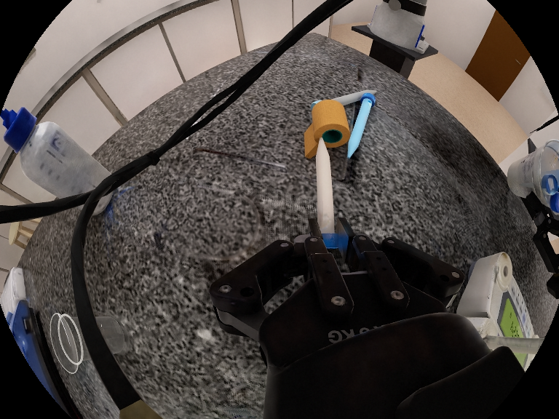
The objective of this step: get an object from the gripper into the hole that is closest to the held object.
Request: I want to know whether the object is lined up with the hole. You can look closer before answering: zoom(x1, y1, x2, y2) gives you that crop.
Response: zoom(270, 90, 370, 190)
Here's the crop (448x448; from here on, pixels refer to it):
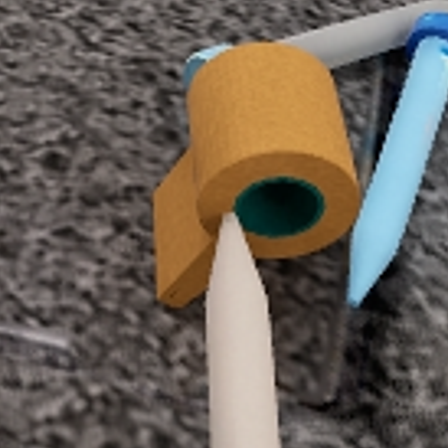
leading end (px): (229, 216)
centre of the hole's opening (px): (279, 208)
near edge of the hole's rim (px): (276, 181)
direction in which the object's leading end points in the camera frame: [0.02, -0.97, 0.25]
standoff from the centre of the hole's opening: 0.18 cm
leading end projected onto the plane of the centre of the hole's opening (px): (229, 210)
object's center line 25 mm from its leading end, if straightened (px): (238, 307)
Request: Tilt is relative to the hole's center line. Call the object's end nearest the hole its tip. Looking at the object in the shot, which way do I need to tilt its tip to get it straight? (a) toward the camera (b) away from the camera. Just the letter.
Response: b
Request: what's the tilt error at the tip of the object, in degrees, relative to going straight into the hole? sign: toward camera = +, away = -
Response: +6°
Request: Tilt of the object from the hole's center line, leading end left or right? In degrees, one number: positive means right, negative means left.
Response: 1
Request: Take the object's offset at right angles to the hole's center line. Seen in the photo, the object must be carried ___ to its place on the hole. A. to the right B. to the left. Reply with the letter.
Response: A
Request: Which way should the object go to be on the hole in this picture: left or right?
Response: right
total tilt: 7 deg
